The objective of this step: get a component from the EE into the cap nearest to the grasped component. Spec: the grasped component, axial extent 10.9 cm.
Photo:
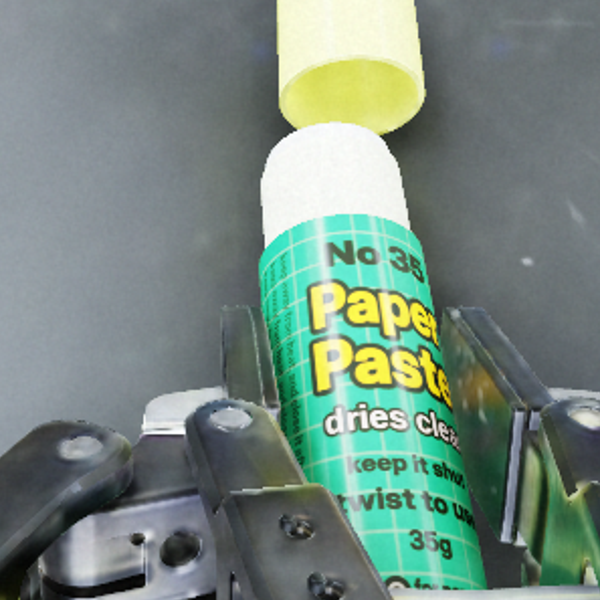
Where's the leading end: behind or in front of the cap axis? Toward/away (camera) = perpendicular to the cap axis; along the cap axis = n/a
in front
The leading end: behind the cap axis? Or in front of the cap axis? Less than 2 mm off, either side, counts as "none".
in front
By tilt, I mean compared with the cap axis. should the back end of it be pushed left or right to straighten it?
left
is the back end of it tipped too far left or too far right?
right
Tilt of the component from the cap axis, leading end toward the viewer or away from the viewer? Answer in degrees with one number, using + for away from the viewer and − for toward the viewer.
9
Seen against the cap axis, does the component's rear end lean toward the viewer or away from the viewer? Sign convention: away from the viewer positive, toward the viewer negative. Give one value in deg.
-9
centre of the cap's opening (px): (351, 100)
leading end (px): (327, 164)
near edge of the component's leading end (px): (323, 121)
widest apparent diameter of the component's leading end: 125 px
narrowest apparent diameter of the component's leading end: 82 px
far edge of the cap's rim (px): (352, 137)
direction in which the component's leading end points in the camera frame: [-0.01, -0.78, 0.62]
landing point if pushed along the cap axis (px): (323, 90)
